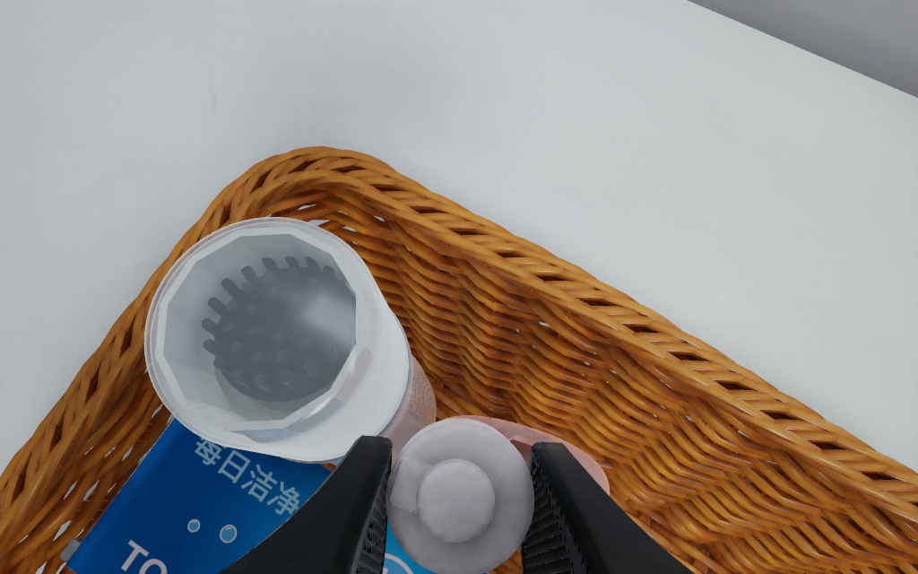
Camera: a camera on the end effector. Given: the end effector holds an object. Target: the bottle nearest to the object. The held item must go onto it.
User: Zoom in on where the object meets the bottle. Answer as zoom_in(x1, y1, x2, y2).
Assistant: zoom_in(270, 194, 650, 574)
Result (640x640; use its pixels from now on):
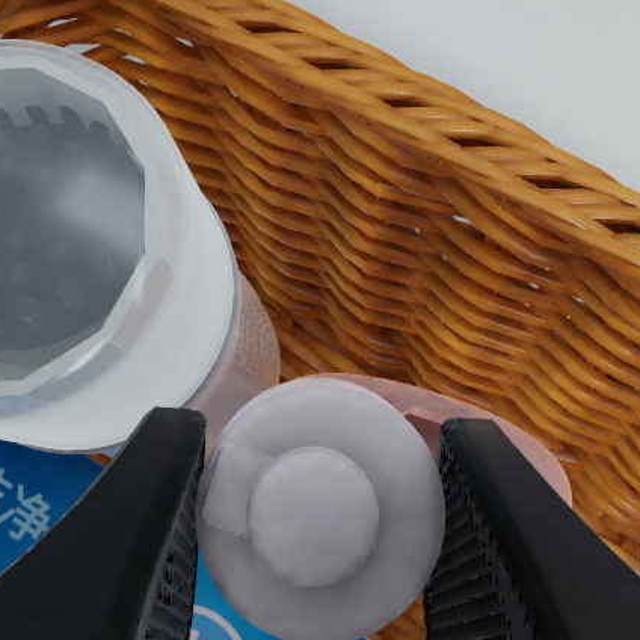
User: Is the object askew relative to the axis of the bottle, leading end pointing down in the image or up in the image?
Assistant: Up
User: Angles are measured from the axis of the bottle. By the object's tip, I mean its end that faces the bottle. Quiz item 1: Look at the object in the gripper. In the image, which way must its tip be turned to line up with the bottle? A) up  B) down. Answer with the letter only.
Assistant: B
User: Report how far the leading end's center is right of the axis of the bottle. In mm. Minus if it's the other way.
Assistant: -13
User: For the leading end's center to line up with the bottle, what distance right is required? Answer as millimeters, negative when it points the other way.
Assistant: 13
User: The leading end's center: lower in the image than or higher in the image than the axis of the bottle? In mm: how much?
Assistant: Lower, 2 mm
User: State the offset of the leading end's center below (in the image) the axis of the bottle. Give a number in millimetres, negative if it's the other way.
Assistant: 2
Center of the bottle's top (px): (422, 477)
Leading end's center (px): (317, 490)
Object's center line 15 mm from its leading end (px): (321, 516)
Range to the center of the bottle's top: 14.0 cm
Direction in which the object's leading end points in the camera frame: [-0.03, 0.14, 0.99]
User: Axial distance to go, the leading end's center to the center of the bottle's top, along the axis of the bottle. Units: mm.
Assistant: Can't tell exactly when looking along the axis: roughly 7 to 22 mm. A look from the side would settle it.
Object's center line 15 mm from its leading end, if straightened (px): (314, 491)
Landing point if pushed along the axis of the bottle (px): (319, 490)
